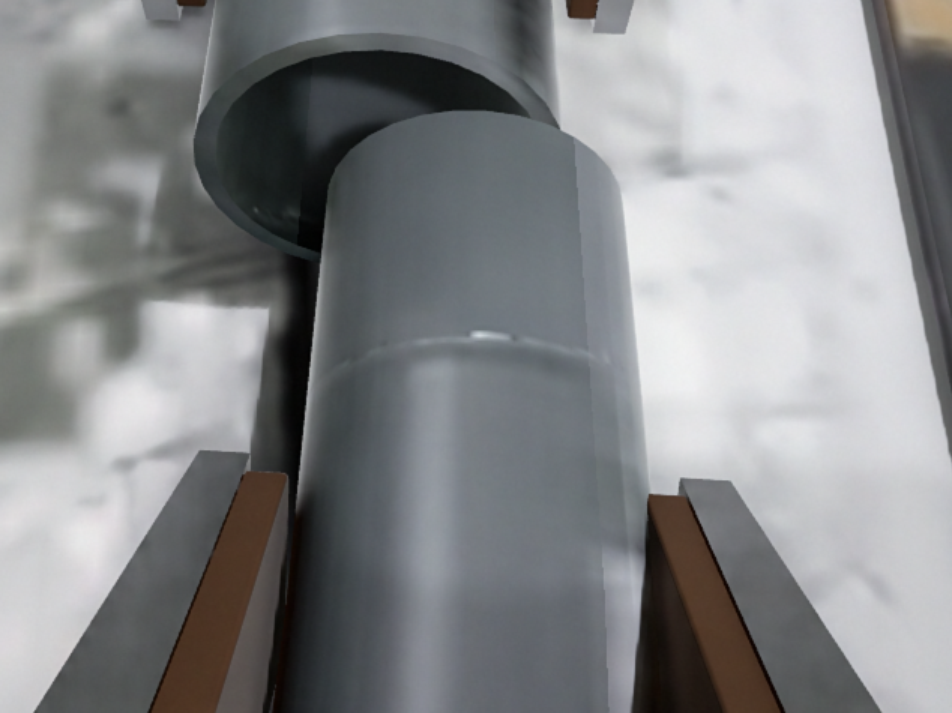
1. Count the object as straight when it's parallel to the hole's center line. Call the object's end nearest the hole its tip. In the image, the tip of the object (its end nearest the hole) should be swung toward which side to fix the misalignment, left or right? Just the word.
left
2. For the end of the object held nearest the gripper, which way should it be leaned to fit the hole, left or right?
right
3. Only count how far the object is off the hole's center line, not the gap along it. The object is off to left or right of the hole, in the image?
Right
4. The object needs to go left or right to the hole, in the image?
Left
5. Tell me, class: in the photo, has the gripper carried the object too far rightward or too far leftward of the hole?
It has carried it too far rightward.
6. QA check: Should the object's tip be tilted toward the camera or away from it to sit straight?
The tip should be tilted 2° toward the camera.
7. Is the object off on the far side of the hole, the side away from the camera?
Yes
